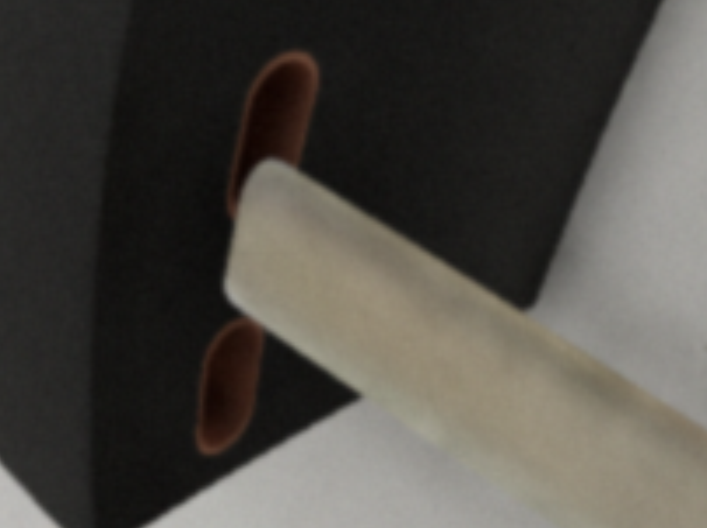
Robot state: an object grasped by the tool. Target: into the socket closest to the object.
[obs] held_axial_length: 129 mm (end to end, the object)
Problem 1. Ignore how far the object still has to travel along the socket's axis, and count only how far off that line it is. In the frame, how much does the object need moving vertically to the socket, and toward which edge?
7 mm, toward the top edge
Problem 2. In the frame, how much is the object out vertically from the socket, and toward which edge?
7 mm, toward the bottom edge
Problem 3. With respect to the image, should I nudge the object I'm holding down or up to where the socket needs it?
up
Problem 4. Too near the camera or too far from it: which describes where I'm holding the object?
Too near the camera.
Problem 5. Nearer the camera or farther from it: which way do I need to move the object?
Farther from it.
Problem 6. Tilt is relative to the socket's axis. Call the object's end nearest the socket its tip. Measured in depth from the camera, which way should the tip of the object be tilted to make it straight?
Away from the camera
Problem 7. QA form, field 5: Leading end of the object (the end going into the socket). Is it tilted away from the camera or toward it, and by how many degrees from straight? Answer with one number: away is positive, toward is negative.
-3°
